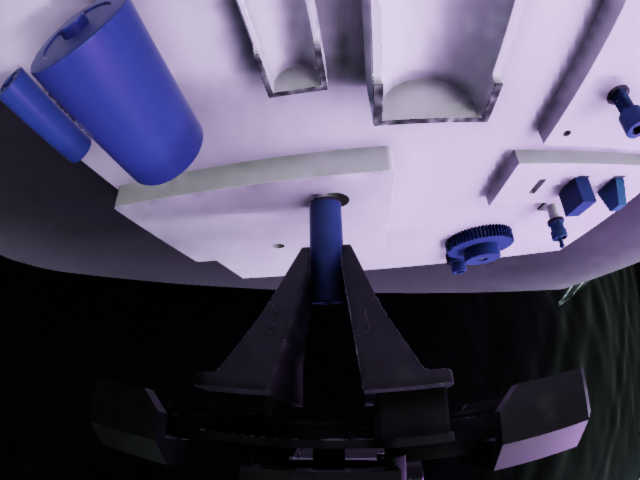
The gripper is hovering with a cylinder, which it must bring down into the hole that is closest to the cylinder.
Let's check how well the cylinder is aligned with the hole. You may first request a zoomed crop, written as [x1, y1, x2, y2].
[210, 150, 390, 330]
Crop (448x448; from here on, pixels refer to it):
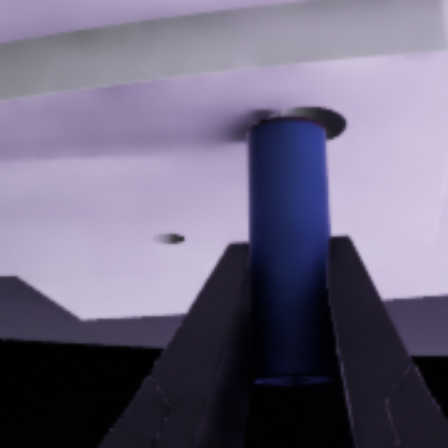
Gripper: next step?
Swing the cylinder's back end 3.7 degrees towards the camera, pivoting on its leading end. Shift the cylinder 4 mm right and 3 mm away from the camera. Then push it straight in.
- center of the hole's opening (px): (304, 127)
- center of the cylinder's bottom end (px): (286, 130)
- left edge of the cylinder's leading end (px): (247, 132)
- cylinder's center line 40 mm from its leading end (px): (293, 331)
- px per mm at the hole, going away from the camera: 2.3
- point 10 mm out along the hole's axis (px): (307, 172)
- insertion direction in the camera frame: [-0.04, -0.94, 0.35]
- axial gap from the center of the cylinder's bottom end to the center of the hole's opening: 2 mm
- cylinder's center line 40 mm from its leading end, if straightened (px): (295, 329)
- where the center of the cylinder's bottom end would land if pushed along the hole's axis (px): (285, 122)
